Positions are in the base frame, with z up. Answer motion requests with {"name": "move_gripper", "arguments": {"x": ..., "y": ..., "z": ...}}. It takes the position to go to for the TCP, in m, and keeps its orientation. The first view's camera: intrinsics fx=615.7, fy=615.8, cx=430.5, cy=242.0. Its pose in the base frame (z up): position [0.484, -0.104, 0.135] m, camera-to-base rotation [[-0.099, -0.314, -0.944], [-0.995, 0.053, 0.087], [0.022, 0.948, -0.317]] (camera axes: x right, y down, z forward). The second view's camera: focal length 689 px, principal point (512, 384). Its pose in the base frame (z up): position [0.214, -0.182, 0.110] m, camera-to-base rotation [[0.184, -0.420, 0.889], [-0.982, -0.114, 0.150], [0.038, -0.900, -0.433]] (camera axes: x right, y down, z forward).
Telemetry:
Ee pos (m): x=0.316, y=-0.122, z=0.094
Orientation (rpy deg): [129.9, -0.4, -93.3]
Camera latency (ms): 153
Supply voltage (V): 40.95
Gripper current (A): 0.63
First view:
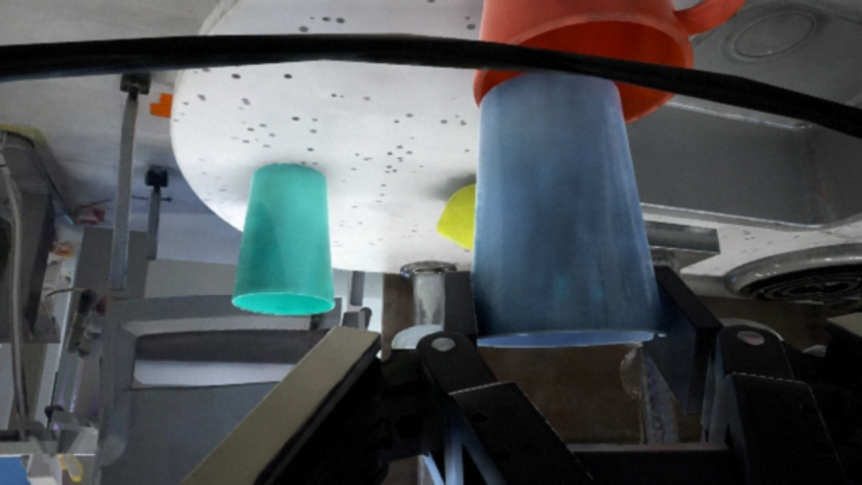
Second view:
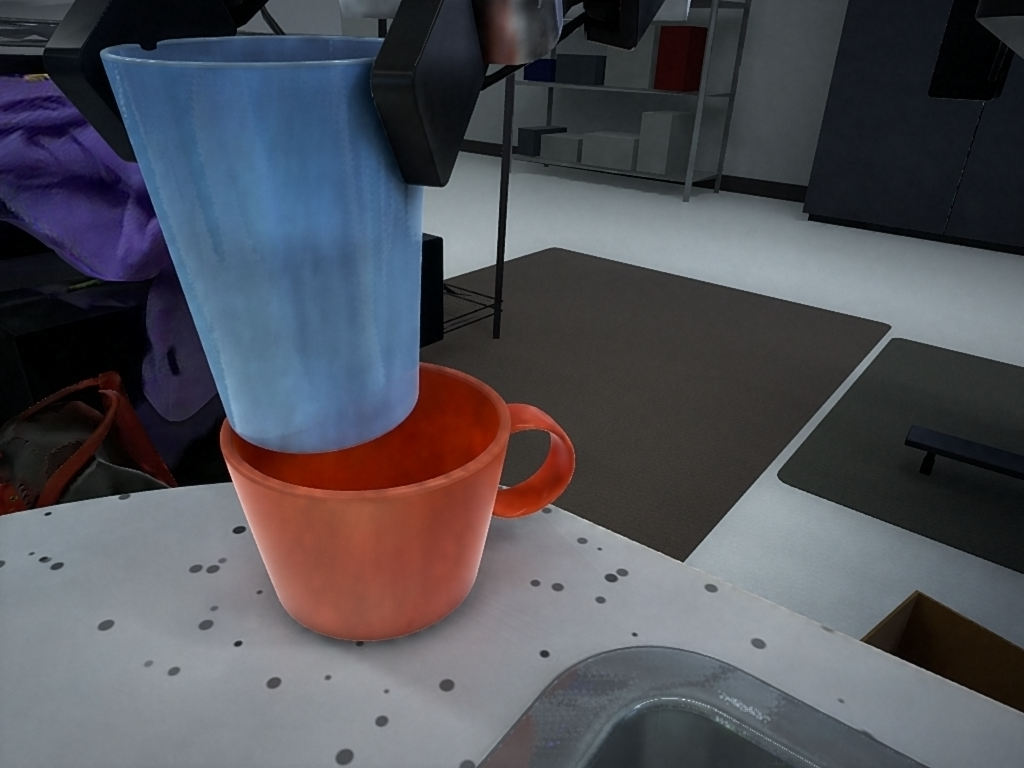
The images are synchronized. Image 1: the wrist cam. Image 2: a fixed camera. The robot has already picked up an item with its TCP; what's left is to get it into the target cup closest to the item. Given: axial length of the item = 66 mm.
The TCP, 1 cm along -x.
{"name": "move_gripper", "arguments": {"x": 0.306, "y": -0.122, "z": 0.094}}
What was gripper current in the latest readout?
0.63 A
